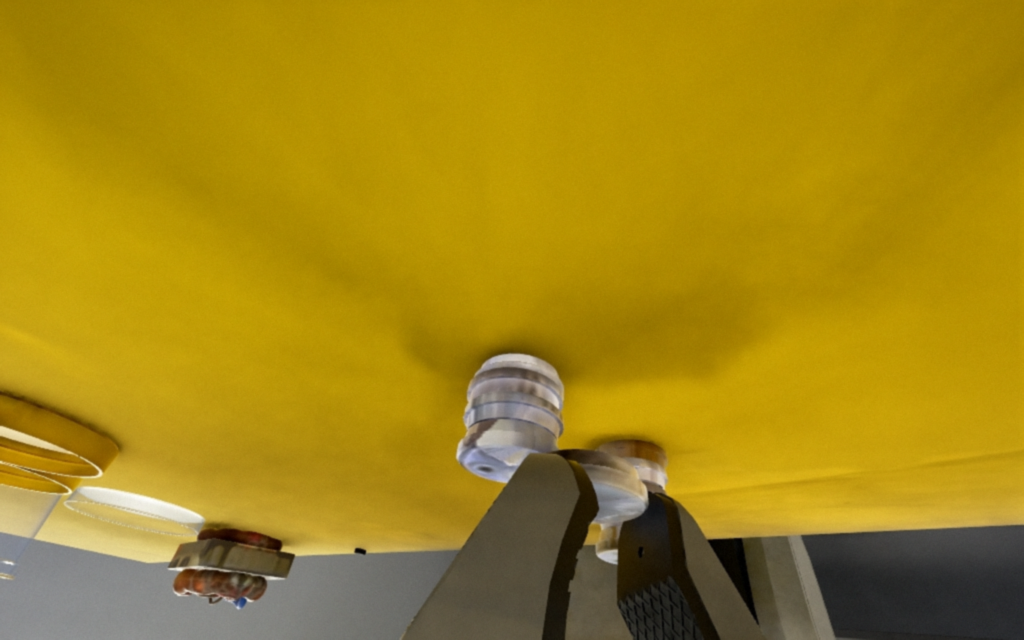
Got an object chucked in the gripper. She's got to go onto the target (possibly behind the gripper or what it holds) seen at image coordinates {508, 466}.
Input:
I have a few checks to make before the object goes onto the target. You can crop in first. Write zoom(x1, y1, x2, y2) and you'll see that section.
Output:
zoom(370, 190, 820, 640)
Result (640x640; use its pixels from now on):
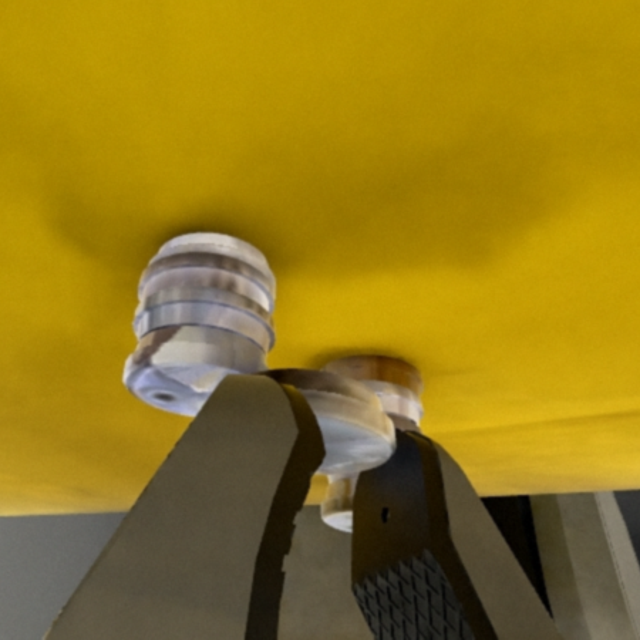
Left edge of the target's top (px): x=122, y=386
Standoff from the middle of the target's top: 3 mm
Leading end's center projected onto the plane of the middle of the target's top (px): x=302, y=384
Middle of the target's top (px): x=197, y=393
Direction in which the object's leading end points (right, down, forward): [0.12, -0.72, 0.68]
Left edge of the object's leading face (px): x=226, y=394
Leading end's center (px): x=302, y=402
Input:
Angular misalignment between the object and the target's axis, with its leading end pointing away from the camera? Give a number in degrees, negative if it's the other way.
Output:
+1
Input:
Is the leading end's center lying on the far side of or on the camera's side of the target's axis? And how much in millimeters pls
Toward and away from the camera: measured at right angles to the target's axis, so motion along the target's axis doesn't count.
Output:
Camera's side, 8 mm
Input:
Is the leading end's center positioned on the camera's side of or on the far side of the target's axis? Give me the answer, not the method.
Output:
Camera's side
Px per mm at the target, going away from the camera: 2.3
